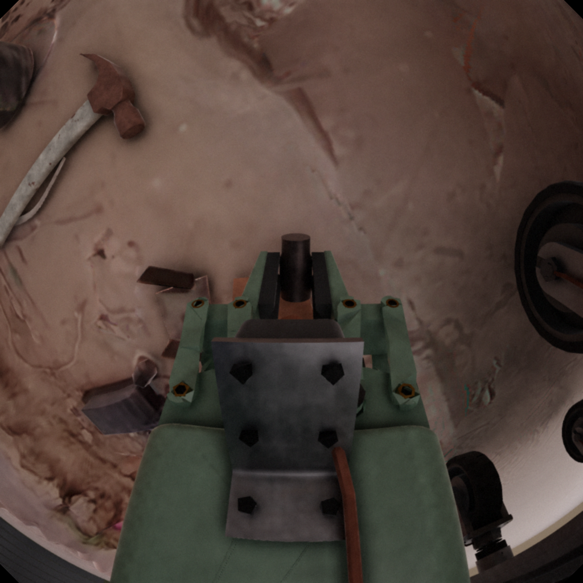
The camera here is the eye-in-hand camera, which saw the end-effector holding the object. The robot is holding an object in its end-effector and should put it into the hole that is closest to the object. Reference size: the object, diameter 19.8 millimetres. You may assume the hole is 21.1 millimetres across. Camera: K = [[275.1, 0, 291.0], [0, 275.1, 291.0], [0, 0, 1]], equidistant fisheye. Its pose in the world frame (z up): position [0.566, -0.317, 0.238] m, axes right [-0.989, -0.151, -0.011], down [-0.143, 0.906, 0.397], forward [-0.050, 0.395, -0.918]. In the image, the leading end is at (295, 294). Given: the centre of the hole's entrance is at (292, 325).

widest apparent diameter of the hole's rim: 31 px
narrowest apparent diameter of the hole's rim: 22 px
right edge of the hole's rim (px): (307, 326)
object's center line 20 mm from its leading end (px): (295, 265)
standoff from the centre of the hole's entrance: 26 mm
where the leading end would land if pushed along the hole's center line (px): (295, 323)
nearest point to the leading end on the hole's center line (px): (292, 296)
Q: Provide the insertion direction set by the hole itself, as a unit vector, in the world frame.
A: [-0.14, 0.96, -0.25]
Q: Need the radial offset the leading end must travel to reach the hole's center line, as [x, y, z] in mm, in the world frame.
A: [2.0, 0.7, 1.8]
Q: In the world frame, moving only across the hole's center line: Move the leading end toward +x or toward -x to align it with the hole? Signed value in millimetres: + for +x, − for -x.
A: 2
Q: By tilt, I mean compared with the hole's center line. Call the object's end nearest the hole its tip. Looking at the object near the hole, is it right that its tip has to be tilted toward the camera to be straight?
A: No
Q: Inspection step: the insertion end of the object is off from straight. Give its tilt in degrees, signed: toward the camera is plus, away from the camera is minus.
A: 11°
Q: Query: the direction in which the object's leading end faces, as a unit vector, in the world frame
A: [-0.16, 0.99, -0.06]
